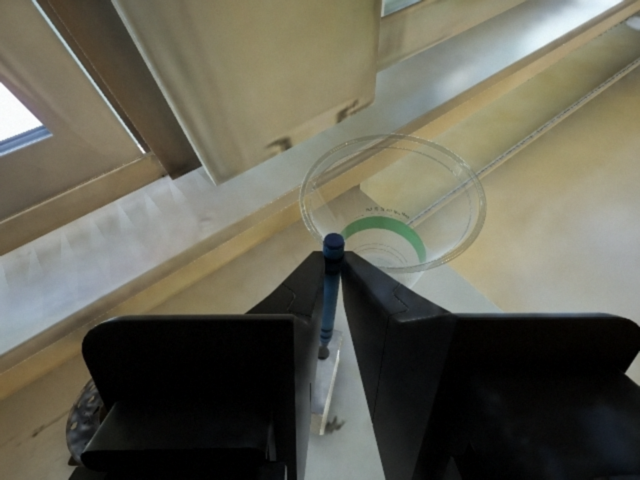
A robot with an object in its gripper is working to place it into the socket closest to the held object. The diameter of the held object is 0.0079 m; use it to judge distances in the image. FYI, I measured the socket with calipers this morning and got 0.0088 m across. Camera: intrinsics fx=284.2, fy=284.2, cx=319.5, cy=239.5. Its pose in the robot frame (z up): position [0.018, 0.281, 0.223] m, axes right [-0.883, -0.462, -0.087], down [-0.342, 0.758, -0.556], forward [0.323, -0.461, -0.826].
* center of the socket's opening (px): (322, 352)
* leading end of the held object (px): (324, 345)
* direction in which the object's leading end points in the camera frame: [-0.03, 0.71, 0.70]
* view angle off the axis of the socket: 28 degrees
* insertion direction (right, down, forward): [-0.06, 0.76, 0.65]
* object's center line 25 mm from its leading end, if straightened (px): (327, 320)
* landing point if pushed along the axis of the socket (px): (323, 351)
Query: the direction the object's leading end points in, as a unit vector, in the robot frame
[0.01, 0.23, -0.97]
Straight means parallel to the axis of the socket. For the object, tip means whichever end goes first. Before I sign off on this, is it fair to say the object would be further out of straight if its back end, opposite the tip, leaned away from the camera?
No
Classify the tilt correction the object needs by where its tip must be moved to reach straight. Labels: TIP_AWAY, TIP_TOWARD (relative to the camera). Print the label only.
TIP_TOWARD
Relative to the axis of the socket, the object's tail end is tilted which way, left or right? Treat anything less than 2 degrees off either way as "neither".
neither
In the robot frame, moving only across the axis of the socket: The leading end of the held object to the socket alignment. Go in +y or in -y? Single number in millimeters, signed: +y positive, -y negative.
0.9
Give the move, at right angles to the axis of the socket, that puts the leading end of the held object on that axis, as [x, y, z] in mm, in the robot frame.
[0.4, 0.9, 0.3]
